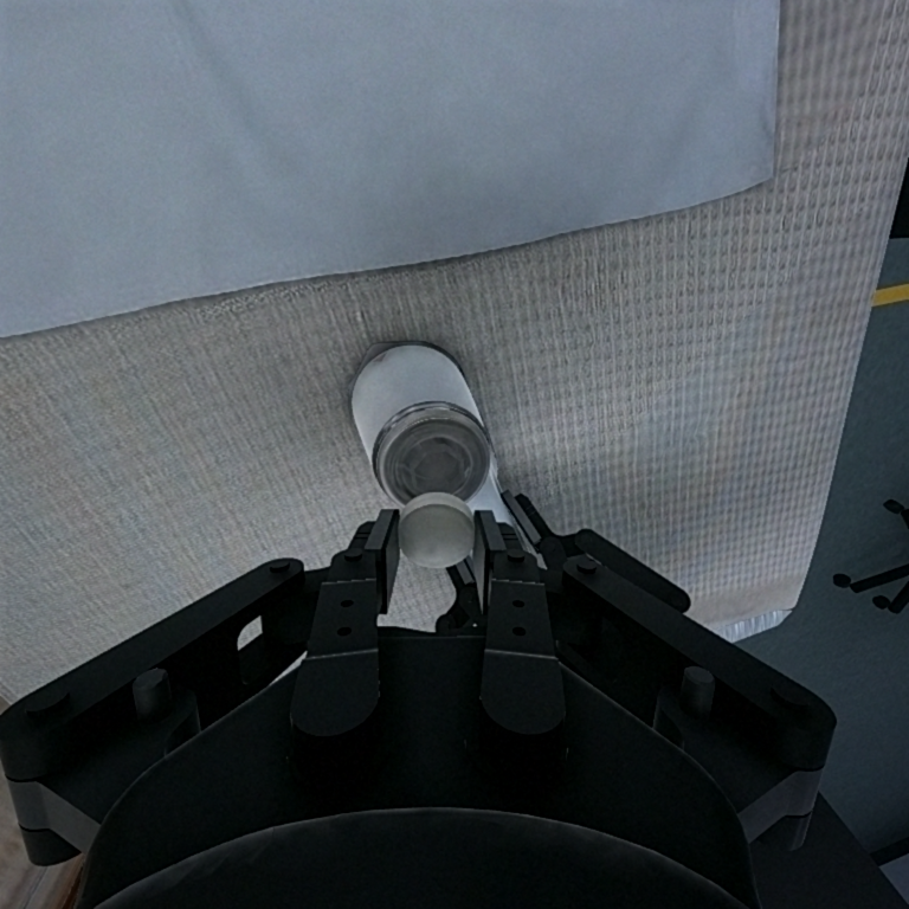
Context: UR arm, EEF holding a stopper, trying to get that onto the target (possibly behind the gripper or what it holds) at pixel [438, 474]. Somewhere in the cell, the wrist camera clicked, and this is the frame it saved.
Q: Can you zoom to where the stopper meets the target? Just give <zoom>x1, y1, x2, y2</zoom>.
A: <zoom>320, 420, 500, 600</zoom>
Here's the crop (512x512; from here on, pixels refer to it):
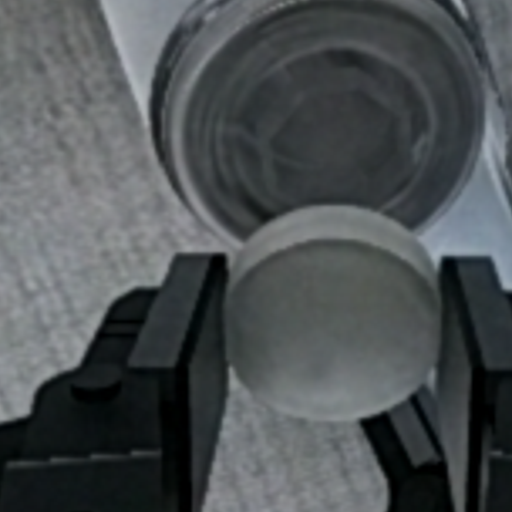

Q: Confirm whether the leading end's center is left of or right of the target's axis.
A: left

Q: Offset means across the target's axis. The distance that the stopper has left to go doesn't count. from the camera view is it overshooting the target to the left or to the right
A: to the left

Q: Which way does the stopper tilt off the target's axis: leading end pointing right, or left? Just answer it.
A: right

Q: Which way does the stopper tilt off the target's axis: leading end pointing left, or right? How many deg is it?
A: right, 10°

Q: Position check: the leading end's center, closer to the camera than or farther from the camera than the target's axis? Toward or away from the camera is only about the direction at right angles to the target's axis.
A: farther
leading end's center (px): (333, 298)
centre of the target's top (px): (338, 153)
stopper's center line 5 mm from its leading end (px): (333, 320)
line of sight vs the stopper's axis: 35°
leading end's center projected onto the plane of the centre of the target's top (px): (309, 218)
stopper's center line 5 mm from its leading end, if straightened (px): (339, 319)
